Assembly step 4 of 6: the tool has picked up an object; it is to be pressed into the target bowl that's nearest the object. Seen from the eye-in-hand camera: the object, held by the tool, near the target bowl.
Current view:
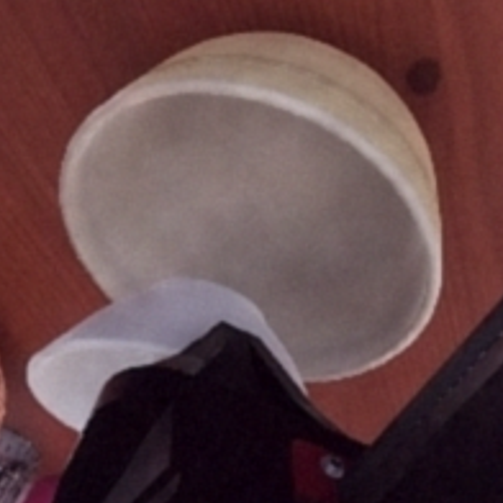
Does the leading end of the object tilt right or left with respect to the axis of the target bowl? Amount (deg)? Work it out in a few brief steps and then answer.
Leading end at (203, 316)
10 mm back along its center line: (195, 343)
If it were straight, that would be at (192, 340)
The difference has a component of 4.5 px right
At about 3.24 px/mm, that's 4.5 / 3.24 = 1.4 mm
Its back end leans asin(1.4 / 10) = 8° that way, so its leading end points left
=> Left, 8 degrees
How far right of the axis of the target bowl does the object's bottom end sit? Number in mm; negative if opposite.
-0.4
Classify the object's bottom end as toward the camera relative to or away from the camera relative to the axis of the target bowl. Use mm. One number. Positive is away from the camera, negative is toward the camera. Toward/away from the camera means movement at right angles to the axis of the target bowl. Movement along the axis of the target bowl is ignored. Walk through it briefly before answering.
Leading end at (203, 316), target bowl at (231, 263)
Gap along the axis ≈ 9.1 mm
Pushed straight in, it lands at (213, 296)
Its miss has a component of 37.3 px away from the camera
Scale that way ≈ 2.05 px/mm
Offset = 37.3 / 2.05 = 18.2 mm
=> 18.2
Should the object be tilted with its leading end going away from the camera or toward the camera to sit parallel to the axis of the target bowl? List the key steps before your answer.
Leading end at (203, 316)
10 mm back along its center line: (195, 343)
If it were straight, that would be at (192, 340)
The difference has a component of 1.4 px away from the camera
At about 1.78 px/mm, that's 1.4 / 1.78 = 0.8 mm
Its back end leans asin(0.8 / 10) = 5° that way, so its leading end points toward the camera
=> Away
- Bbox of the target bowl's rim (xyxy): [68, 93, 426, 377]
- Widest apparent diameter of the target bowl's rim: 377 px
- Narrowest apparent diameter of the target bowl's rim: 257 px
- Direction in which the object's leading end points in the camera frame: [0.28, -0.84, 0.47]
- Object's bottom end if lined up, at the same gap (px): (220, 284)
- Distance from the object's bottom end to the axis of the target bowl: 18.1 mm
